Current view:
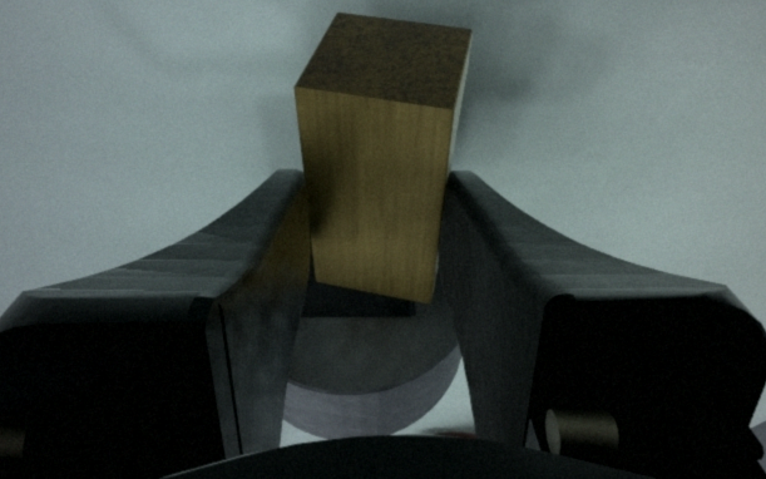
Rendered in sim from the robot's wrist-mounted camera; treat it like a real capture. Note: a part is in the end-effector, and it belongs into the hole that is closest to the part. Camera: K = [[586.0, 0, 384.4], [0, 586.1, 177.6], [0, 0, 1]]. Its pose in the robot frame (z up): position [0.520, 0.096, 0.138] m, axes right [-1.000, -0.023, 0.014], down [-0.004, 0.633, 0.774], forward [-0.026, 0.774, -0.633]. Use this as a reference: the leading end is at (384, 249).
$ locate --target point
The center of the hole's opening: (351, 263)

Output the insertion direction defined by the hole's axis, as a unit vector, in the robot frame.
[0.00, 1.00, 0.00]
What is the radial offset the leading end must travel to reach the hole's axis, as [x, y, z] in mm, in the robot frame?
[8.5, 0.0, 2.5]
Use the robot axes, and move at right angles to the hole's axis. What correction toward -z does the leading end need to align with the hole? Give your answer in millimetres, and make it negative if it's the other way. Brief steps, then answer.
Move to the right ≈ -8.6 mm, along [-1.00, 0.00, 0.00]
Move away from the viewer ≈ -2.5 mm, along [0.00, 0.00, -1.00]
z: -8.6 × 0.0 + -2.5 × -1.0 = 2.5 mm
Answer: -2.5
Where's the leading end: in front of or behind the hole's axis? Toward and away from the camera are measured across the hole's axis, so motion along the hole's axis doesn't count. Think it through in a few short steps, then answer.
Leading end at (384, 249), hole at (351, 263)
Gap along the axis ≈ 2.7 mm
Pushed straight in, it lands at (384, 254)
Its miss has a component of 8.2 px away from the viewer
Scale that way ≈ 3.3 px/mm
Offset = 8.2 / 3.3 = 2.5 mm
Answer: behind
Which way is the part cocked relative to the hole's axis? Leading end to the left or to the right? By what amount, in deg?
0°
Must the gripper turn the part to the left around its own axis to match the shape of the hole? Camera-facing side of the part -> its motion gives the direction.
no
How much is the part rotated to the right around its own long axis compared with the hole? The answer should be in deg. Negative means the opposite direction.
-14
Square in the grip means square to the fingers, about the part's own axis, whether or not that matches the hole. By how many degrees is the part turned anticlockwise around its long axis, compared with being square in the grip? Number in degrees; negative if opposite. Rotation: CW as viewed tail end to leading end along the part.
-14
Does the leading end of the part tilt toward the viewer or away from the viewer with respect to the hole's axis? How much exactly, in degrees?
toward, 6°
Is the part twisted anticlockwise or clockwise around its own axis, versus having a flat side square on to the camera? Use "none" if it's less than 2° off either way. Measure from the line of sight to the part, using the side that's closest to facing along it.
clockwise
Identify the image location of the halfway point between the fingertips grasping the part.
(374, 216)
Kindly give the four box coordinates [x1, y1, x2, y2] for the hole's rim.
[284, 215, 416, 318]
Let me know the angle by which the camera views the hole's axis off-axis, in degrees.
31°
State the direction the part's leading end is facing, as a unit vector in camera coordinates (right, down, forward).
[-0.01, 0.72, 0.70]
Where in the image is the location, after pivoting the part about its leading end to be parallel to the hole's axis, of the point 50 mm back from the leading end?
(390, 110)
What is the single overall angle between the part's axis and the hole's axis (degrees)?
6°
